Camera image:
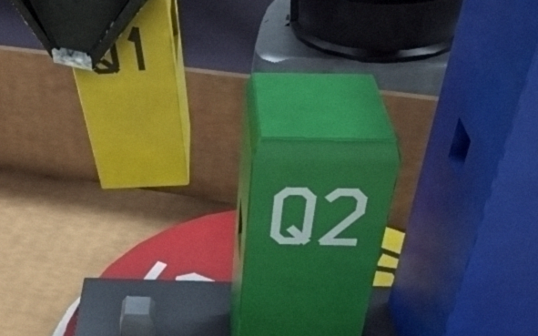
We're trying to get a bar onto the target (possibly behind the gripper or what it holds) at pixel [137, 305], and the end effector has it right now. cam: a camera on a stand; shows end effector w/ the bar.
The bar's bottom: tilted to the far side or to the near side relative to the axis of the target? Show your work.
Bottom at (147, 157)
20 mm back along its center line: (130, 59)
If it were straight, that would be at (145, 47)
The difference has a component of 10.0 px to the near side
At about 3.12 px/mm, that's 10.0 / 3.12 = 3.2 mm
Its tail end leans asin(3.2 / 20) = 9° that way, so its bottom points to the far side
Answer: Far side
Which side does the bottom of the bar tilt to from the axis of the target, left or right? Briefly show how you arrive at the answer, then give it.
Bottom at (147, 157)
20 mm back along its center line: (130, 59)
If it were straight, that would be at (145, 47)
The difference has a component of 14.6 px left
At about 6.77 px/mm, that's 14.6 / 6.77 = 2.2 mm
Its tail end leans asin(2.2 / 20) = 6° that way, so its bottom points right
Answer: Right
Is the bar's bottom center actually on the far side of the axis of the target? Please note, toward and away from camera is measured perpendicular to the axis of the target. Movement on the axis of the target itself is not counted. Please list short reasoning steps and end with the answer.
Bottom at (147, 157), target at (137, 305)
Gap along the axis ≈ 35.7 mm
Pushed straight on, it lands at (151, 308)
Its miss has a component of 3.8 px to the near side
Scale that way ≈ 3.73 px/mm
Offset = 3.8 / 3.73 = 1.0 mm
Answer: No
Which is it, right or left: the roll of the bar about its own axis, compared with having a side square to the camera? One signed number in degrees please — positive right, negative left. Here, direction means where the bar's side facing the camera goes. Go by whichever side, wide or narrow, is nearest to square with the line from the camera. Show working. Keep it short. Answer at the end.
Across its bottom, its midline runs from (105, 159) to (189, 155)
Square to the camera, that would run from (105, 164) to (189, 150)
So it's rolled about 10° left
Answer: -10
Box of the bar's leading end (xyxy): [102, 126, 190, 190]
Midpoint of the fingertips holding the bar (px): (93, 26)
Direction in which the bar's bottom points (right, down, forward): [0.10, 0.68, 0.73]
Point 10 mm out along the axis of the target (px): (135, 267)
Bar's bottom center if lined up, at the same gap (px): (131, 154)
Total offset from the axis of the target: 2.9 mm
